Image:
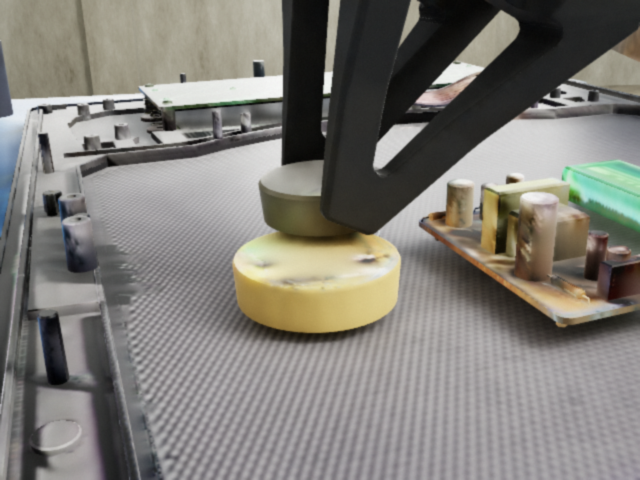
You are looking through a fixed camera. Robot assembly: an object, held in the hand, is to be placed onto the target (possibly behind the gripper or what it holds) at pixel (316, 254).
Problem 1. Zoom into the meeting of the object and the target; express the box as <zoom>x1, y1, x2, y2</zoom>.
<zoom>160, 40, 470, 350</zoom>
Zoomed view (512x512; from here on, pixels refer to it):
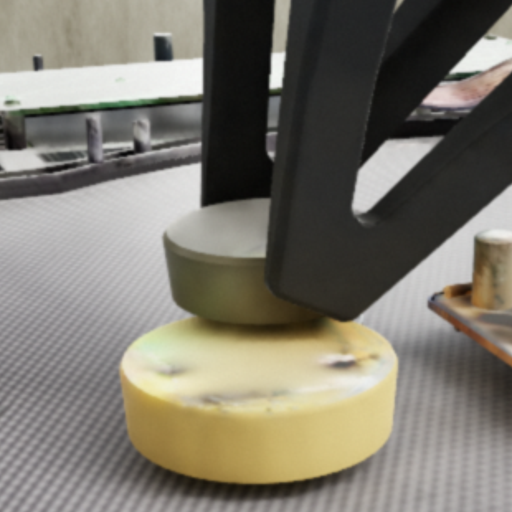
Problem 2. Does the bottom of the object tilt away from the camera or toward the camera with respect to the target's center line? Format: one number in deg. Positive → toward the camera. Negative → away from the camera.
-1
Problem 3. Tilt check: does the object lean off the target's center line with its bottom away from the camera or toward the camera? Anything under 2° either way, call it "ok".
ok
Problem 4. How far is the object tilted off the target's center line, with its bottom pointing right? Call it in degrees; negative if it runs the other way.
1
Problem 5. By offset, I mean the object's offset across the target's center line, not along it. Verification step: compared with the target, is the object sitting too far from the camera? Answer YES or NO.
YES
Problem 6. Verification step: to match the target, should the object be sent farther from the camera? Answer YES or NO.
NO
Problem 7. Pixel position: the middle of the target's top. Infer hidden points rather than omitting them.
(258, 354)
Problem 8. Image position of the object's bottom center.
(270, 288)
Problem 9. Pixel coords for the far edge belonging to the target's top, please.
(257, 306)
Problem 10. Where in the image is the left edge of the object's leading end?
(170, 292)
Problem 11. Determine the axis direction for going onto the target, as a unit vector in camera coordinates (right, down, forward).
[0.02, 0.93, 0.36]
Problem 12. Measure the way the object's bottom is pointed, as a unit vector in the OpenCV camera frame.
[0.04, 0.93, 0.37]
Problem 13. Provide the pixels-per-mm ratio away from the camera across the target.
2.7
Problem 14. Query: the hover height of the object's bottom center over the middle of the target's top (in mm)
2.6 mm
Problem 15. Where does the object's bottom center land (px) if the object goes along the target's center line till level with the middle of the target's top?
(271, 303)
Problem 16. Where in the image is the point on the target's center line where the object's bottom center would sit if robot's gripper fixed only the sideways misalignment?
(257, 336)
